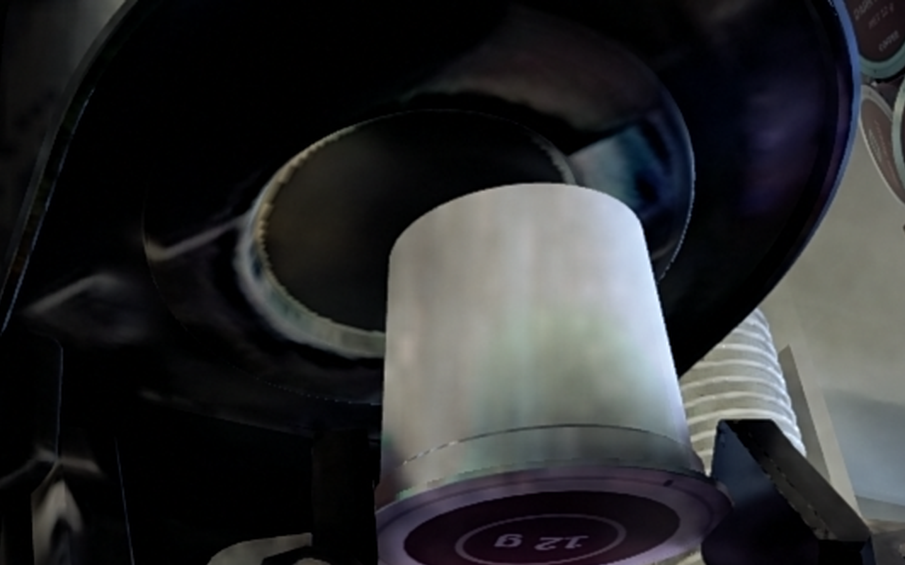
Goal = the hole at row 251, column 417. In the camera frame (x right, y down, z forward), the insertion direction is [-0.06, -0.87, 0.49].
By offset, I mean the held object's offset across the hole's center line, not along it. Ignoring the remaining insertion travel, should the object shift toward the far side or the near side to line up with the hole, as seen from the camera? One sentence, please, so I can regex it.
It should shift toward the far side.
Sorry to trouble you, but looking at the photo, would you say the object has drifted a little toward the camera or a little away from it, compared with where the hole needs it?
toward
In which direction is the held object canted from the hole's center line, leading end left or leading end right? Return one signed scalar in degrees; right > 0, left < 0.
+4
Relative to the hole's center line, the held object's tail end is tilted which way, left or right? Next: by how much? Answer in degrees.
4° left
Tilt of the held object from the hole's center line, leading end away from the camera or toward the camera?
toward
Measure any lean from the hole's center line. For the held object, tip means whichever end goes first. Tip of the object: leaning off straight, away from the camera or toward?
Toward
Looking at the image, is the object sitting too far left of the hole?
No
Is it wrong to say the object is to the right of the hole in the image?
No
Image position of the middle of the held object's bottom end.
(513, 251)
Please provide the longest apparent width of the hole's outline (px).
354
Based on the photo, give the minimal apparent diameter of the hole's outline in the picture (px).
241
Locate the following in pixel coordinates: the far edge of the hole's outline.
(438, 356)
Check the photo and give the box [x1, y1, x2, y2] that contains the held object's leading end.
[389, 177, 642, 312]
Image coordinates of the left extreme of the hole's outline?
(247, 282)
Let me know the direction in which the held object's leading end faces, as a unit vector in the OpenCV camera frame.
[-0.04, -0.95, 0.30]
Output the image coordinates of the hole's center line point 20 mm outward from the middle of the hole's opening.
(430, 353)
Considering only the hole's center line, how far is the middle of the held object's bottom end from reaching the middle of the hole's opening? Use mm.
8.3 mm
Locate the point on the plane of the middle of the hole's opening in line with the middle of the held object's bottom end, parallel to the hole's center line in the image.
(506, 210)
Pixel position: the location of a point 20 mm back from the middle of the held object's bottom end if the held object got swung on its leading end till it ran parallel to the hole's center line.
(533, 360)
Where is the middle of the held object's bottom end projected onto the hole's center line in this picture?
(422, 291)
